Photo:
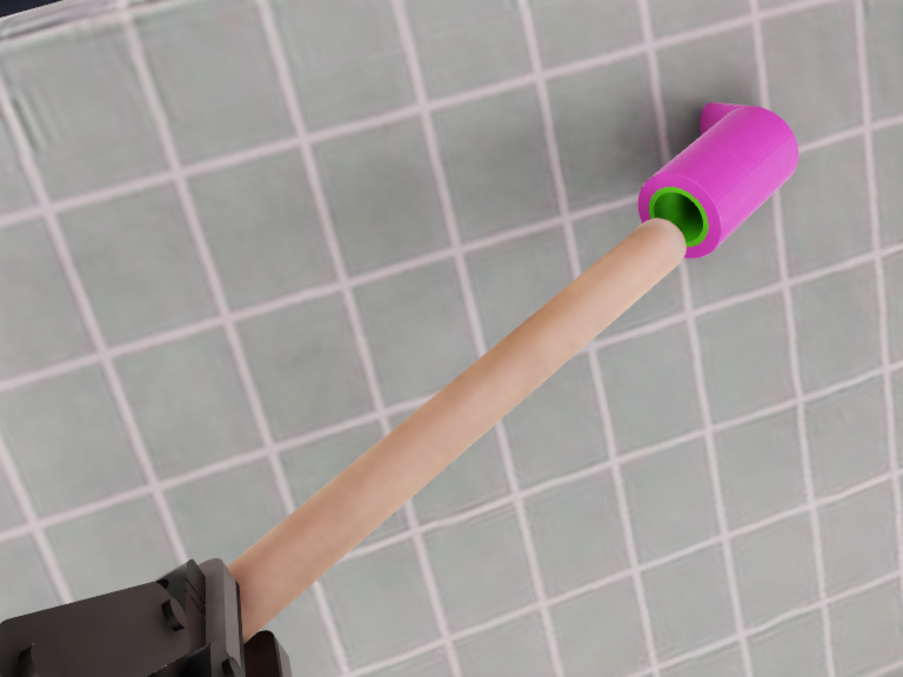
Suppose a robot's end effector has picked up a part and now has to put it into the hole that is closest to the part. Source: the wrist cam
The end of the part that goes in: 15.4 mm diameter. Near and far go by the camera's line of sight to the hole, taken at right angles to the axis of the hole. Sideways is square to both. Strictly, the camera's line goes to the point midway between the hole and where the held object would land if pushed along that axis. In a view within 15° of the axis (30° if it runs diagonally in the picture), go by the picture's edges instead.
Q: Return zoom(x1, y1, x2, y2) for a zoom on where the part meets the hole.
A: zoom(580, 120, 780, 320)
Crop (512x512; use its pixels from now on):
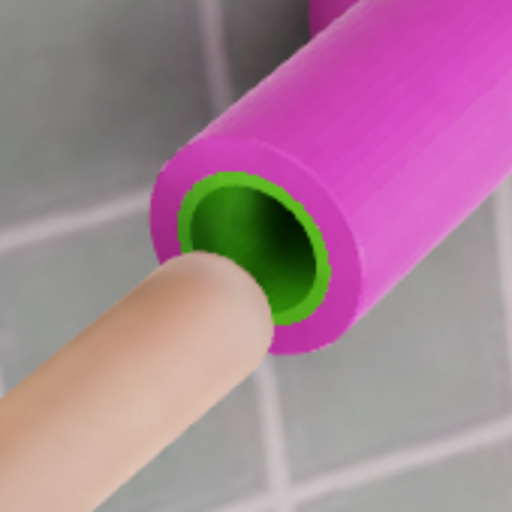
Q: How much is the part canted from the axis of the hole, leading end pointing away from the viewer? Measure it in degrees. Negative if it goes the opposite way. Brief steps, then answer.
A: Leading end at [230, 297]
20 mm back along its center line: [116, 394]
If it were straight, that would be at [128, 389]
The difference has a component of 13.6 px away from the viewer
At about 6.31 px/mm, that's 13.6 / 6.31 = 2.2 mm
Its tail end leans asin(2.2 / 20) = 6° that way, so its leading end points toward the viewer
So: -6
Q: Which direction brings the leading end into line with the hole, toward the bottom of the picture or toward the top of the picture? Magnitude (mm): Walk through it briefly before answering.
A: Leading end at [230, 297], hole at [252, 249]
Gap along the axis ≈ 7.1 mm
Pushed straight in, it lands at [265, 266]
Its miss has a component of 21.1 px toward the bottom of the picture
Scale that way ≈ 8.93 px/mm
Offset = 21.1 / 8.93 = 2.4 mm
So: up, 2.4 mm
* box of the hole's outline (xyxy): [190, 185, 316, 312]
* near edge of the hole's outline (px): [292, 212]
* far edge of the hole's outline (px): [213, 284]
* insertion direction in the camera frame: [0.66, -0.55, 0.51]
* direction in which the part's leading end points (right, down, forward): [0.71, -0.57, 0.42]
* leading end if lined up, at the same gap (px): [217, 280]
